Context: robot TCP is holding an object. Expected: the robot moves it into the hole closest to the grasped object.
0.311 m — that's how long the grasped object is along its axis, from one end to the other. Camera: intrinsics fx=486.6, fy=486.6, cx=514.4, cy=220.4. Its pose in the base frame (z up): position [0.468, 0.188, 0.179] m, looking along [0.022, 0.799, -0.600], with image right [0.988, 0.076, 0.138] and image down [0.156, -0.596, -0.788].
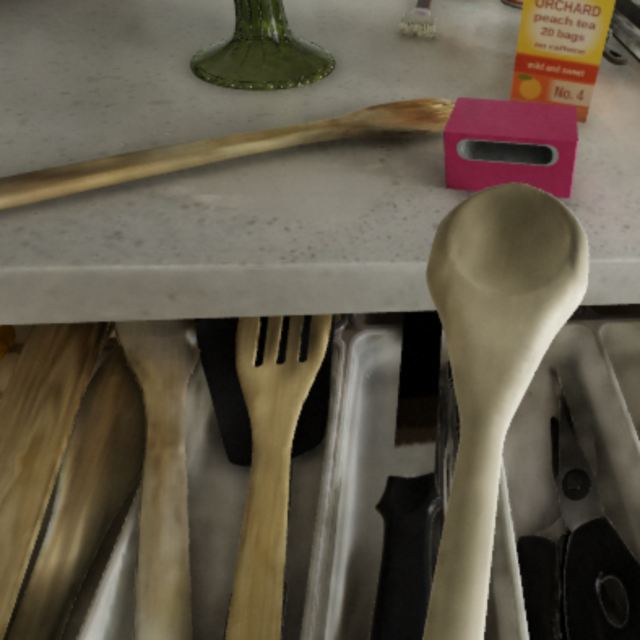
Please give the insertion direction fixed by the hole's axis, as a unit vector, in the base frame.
[0.00, 1.00, 0.00]
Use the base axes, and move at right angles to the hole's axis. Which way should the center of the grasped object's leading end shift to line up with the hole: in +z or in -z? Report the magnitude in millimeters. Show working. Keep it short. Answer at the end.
Move right ≈ -8.1 mm, along [1.00, 0.00, 0.00]
Move away from the camera ≈ 35.1 mm, along [0.00, 0.00, -1.00]
z: -8.1 × 0.0 + 35.1 × -1.0 = -35.1 mm
Answer: -z, 35.1 mm
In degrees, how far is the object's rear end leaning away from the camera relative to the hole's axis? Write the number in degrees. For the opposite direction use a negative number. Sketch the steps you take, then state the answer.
If it were straight, the object would be seen about 33° from end-on
It's seen about 34° from end-on
Its rear end leans 34 - 33 = 1° away from the camera, so its leading end points toward the camera
Answer: 1
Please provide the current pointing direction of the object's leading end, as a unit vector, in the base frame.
[0.00, 1.00, 0.02]
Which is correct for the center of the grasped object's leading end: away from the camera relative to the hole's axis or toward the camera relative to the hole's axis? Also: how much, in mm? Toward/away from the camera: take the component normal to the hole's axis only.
Toward, 35.1 mm
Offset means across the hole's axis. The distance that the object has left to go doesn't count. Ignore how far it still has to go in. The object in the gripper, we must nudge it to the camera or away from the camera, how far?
Away from the camera, 35.1 mm.
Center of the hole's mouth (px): (507, 152)
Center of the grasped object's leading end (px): (518, 187)
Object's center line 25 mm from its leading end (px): (513, 225)
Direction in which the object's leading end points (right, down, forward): [0.08, -0.61, 0.79]
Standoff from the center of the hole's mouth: 90.8 mm
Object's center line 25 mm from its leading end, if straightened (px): (513, 224)
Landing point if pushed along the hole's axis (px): (529, 100)
